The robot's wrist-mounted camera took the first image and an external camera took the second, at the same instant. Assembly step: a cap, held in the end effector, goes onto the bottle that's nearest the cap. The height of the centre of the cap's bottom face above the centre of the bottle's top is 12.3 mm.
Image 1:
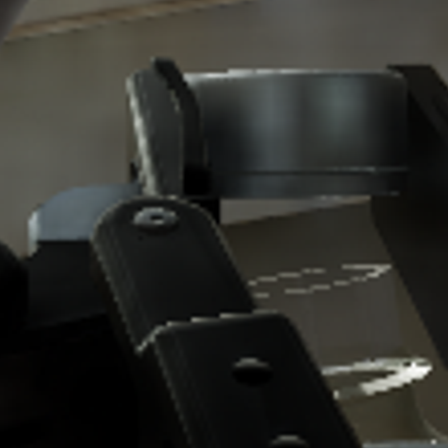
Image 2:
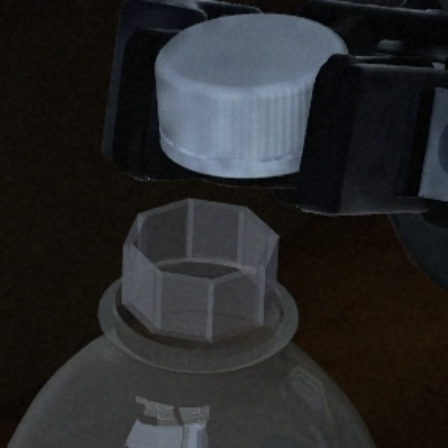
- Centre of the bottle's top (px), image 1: [303, 280]
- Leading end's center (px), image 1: [292, 191]
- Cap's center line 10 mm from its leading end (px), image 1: [290, 108]
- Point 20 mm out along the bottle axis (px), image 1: [280, 128]
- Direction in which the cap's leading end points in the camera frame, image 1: [0.02, 1.00, 0.00]
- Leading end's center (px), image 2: [256, 135]
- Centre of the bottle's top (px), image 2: [201, 240]
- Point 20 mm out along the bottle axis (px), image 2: [205, 125]
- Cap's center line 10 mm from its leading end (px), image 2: [252, 74]
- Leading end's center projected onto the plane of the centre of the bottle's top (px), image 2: [252, 205]
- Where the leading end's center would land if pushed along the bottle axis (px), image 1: [306, 291]
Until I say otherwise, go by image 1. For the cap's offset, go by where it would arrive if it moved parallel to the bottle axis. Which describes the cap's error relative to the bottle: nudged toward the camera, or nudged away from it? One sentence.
It's nudged toward the camera.
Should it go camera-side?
No.
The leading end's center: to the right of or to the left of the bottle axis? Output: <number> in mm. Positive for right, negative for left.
+0.2
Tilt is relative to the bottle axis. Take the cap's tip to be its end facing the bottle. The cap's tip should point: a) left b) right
b
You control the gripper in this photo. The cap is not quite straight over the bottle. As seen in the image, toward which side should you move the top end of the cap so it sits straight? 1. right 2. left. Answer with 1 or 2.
2
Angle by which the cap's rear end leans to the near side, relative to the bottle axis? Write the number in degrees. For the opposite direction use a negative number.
+1
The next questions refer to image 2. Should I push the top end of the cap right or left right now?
Right
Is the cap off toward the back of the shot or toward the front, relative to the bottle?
Toward the back
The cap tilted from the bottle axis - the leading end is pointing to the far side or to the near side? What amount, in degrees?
Near side, 6°
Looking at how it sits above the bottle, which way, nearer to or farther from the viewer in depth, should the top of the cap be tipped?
Toward the viewer
